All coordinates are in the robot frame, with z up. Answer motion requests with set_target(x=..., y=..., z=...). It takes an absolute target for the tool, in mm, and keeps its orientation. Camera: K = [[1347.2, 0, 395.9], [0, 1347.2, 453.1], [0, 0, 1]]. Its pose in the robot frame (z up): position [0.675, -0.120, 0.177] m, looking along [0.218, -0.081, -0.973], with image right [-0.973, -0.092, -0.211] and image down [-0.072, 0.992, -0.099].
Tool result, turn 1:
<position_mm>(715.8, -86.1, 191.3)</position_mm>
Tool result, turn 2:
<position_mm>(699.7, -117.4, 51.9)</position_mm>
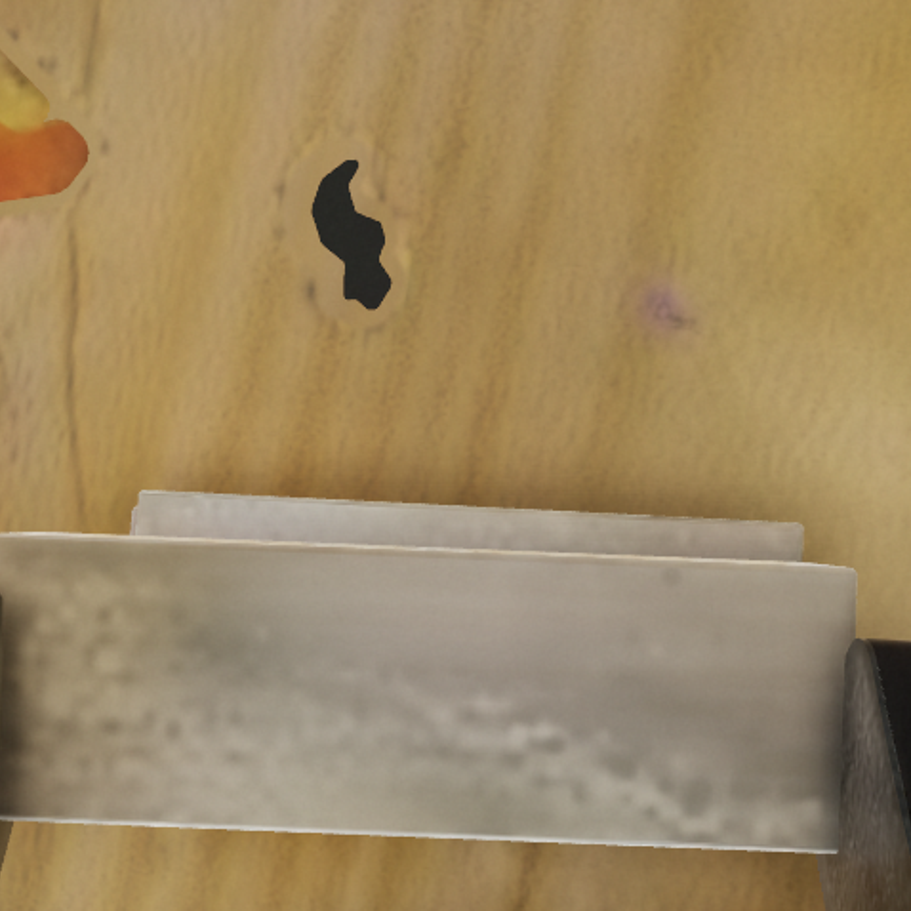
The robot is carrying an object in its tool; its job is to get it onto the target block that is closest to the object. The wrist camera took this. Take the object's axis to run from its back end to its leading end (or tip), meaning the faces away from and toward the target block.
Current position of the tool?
(699.7, -117.4, 51.9)
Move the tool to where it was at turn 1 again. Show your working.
Now at (699.7, -117.4, 51.9)
Move by (16.1, 31.3, 139.4)
x: 699.7 + 16.1 = 715.8
y: -117.4 + 31.3 = -86.1
z: 51.9 + 139.4 = 191.3
So: set_target(x=715.8, y=-86.1, z=191.3)
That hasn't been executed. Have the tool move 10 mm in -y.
set_target(x=699.7, y=-127.4, z=51.9)
